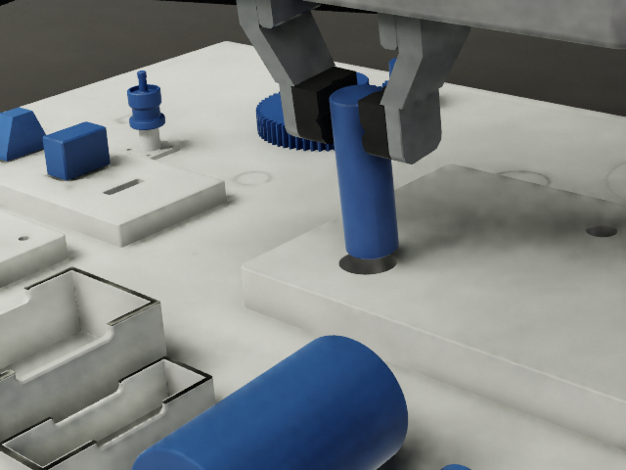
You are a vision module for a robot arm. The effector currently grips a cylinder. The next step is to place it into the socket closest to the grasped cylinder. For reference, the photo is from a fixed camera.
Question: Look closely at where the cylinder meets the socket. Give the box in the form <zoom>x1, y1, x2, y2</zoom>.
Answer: <zoom>220, 20, 540, 340</zoom>
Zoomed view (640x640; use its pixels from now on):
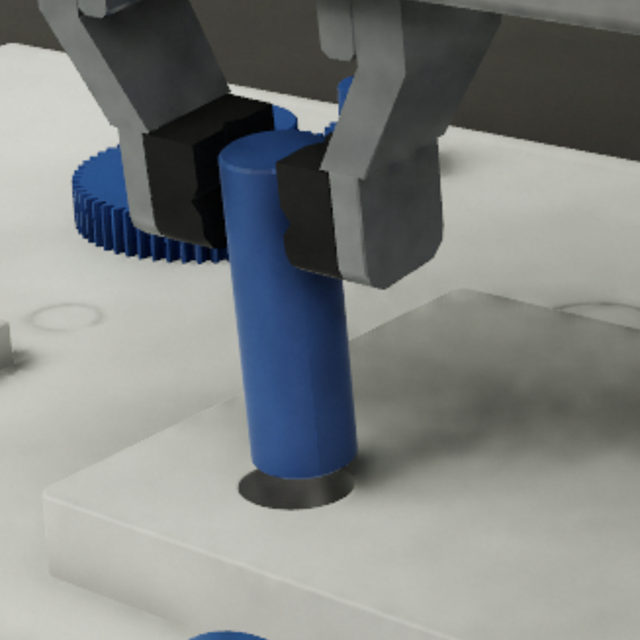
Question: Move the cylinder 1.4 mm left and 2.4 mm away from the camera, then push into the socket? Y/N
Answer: No. That move goes the wrong way. Swing the cylinder's back end 3 degrees right and 4 degrees away from the camera, pivoting on its bottom. Move the cylinder 1.4 mm left and 2.4 mm towards the camera. Then slide it straight in.
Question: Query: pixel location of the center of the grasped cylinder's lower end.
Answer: (304, 454)
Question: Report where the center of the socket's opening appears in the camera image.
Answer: (296, 483)
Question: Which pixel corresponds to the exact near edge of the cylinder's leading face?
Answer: (306, 480)
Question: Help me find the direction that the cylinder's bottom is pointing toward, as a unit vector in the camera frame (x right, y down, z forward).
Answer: [0.11, 0.88, 0.46]
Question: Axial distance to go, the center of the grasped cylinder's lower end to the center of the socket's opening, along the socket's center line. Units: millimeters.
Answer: 3.6 mm
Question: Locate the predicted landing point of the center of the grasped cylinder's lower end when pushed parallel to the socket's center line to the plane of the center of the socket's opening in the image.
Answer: (305, 476)
